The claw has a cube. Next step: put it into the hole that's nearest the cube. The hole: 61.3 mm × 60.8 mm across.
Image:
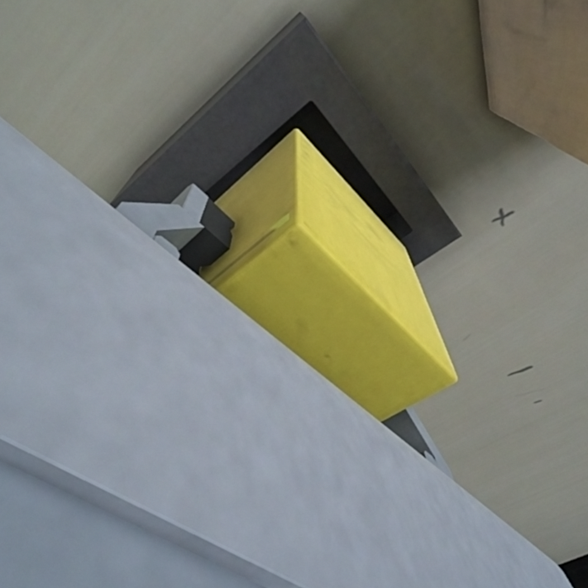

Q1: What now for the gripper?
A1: Turn the cube 3° clockwise, as seen from its tail end. Move the cube 3.3 mm right and 5.0 mm closer to the camera. Then slide it straight in.
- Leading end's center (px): x=290, y=243
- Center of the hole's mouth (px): x=297, y=223
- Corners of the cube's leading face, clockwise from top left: x=173, y=239, x=296, y=126, x=406, y=247, x=285, y=331
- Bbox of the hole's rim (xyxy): [177, 99, 413, 316]
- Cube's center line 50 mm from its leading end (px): x=288, y=338
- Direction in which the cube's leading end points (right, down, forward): [0.01, -0.56, 0.83]
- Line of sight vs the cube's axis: 30°
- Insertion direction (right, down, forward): [-0.02, -0.53, 0.85]
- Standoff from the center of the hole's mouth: 5.7 mm
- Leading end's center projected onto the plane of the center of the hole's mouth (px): x=289, y=236
